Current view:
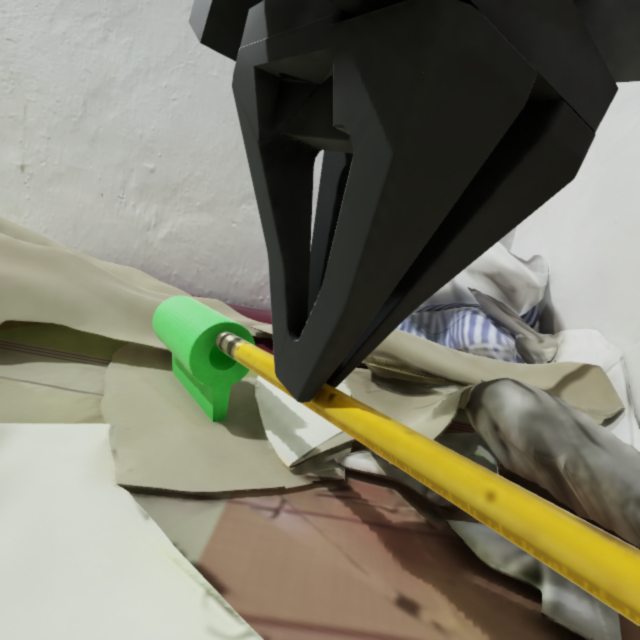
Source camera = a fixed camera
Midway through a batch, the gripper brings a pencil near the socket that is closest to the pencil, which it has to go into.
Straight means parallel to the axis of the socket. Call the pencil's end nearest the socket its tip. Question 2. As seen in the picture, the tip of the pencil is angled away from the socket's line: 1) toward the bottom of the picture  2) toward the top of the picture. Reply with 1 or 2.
1

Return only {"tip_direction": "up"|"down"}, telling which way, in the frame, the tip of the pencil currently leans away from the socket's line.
{"tip_direction": "down"}

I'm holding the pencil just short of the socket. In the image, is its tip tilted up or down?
Down

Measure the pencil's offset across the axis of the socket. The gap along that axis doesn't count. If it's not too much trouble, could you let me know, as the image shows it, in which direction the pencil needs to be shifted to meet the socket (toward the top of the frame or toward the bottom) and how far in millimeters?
Toward the bottom of the frame, 7.0 mm

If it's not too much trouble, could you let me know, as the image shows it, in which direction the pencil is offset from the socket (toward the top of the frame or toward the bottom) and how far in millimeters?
Toward the top of the frame, 7.0 mm
